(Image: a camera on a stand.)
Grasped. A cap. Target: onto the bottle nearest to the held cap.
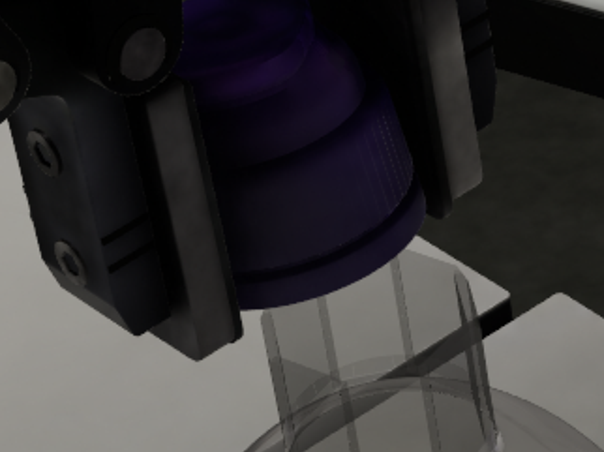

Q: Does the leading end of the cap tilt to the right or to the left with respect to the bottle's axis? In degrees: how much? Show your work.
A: Leading end at (292, 240)
20 mm back along its center line: (246, 90)
If it were straight, that would be at (267, 100)
The difference has a component of 19.8 px to the left
At about 8.84 px/mm, that's 19.8 / 8.84 = 2.2 mm
Its back end leans asin(2.2 / 20) = 6° that way, so its leading end points to the right
=> 6 degrees right
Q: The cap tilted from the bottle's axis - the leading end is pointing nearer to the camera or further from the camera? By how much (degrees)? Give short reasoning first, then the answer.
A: If it were straight, the cap would be seen about 53° from end-on
It's seen about 63° from end-on
Its back end leans 63 - 53 = 10° further from the camera, so its leading end points nearer to the camera
=> 10 degrees nearer
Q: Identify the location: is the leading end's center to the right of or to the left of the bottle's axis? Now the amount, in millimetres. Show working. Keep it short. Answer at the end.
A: Leading end at (292, 240), bottle at (366, 314)
Gap along the axis ≈ 13.1 mm
Pushed straight on, it lands at (308, 327)
Its miss has a component of 59.6 px to the left
Scale that way ≈ 8.46 px/mm
Offset = 59.6 / 8.46 = 7.0 mm
=> 7.0 mm left
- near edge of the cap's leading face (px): (300, 306)
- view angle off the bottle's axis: 52 degrees
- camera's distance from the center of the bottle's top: 44.1 cm
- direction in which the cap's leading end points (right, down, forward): [0.28, 0.84, 0.47]
